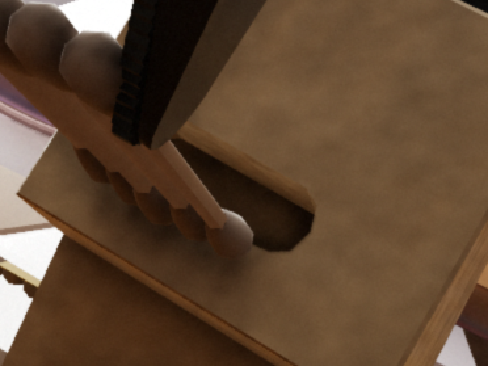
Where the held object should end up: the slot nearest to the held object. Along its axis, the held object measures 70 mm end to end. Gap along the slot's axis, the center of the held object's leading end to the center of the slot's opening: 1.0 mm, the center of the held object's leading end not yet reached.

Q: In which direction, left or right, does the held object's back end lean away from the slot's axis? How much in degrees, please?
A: left, 1°
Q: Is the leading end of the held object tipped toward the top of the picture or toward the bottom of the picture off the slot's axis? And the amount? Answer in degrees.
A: up, 1°
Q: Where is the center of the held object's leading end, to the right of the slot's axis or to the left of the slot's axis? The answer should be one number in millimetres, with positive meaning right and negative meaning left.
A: -4.1
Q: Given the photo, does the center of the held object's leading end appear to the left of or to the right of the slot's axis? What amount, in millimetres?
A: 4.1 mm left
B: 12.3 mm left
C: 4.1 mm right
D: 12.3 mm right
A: A
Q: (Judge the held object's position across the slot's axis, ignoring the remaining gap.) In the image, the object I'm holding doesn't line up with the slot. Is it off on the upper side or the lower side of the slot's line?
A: lower
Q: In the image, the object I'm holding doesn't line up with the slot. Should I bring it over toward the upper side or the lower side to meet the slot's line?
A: upper
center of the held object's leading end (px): [173, 210]
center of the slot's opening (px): [210, 180]
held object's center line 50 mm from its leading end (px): [57, 83]
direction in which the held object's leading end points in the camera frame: [0.24, 0.31, 0.92]
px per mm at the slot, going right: 8.8
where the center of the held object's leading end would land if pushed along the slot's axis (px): [174, 212]
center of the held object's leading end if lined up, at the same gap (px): [209, 178]
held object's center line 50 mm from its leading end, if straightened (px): [67, 76]
